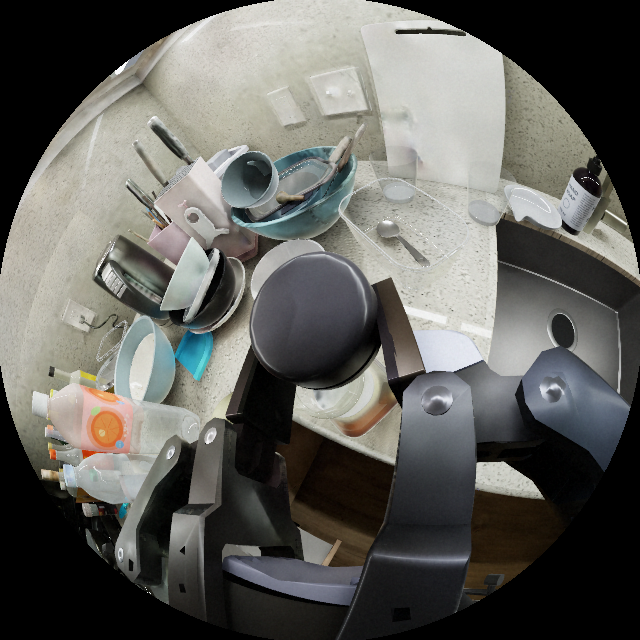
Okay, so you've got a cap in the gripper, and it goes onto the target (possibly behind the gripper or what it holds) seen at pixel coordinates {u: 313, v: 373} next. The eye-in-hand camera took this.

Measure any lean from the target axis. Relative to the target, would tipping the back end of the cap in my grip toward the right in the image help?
Yes

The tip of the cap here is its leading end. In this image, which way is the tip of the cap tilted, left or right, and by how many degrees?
Right, 6 degrees

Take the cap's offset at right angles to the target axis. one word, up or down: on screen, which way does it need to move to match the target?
down

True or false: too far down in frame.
False

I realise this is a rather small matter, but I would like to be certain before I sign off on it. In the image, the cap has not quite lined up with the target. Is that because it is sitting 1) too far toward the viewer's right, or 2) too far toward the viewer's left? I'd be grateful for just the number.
1

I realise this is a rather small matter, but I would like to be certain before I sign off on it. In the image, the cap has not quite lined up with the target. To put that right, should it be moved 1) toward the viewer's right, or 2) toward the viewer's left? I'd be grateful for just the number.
2

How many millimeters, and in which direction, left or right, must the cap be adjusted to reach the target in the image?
12 mm, left
